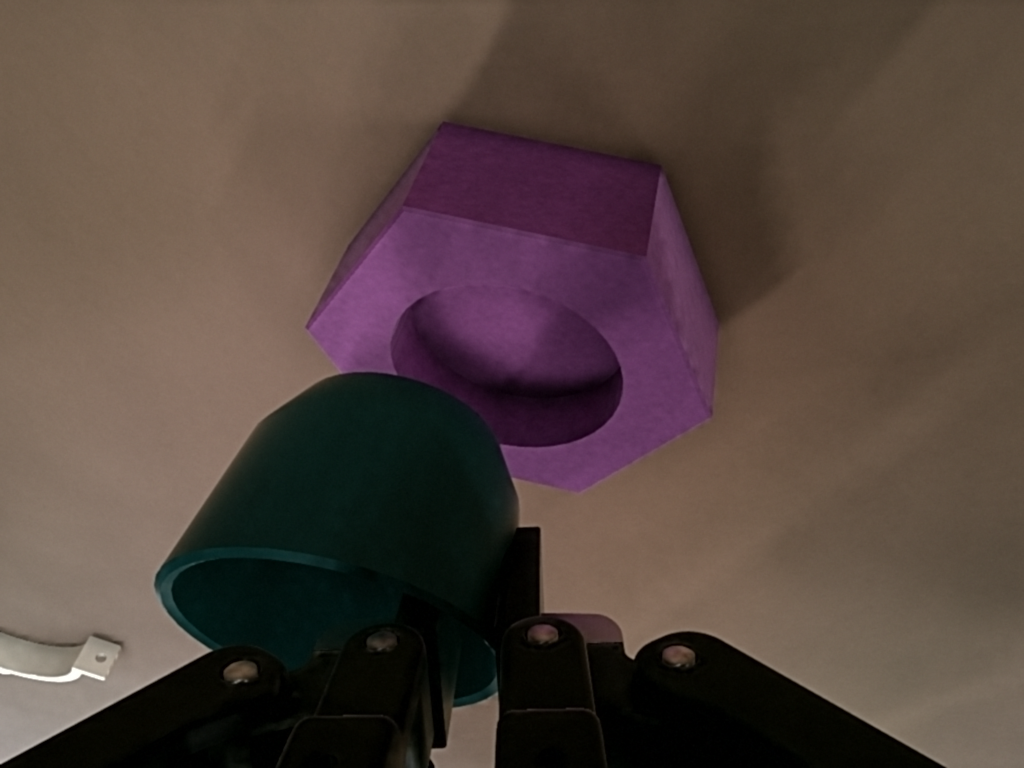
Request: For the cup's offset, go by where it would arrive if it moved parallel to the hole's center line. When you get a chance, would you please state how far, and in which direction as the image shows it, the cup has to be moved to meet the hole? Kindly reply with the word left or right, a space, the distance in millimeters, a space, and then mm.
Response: right 18.0 mm
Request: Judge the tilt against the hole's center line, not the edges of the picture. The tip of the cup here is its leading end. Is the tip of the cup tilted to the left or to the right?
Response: The tip is tilted to the left.
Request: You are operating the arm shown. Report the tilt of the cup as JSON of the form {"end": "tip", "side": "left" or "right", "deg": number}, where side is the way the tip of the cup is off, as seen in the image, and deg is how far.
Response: {"end": "tip", "side": "left", "deg": 2.3}
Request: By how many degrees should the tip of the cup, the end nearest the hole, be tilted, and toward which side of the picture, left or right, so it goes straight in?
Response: 2.3° to the right
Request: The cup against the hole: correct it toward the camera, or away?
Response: away
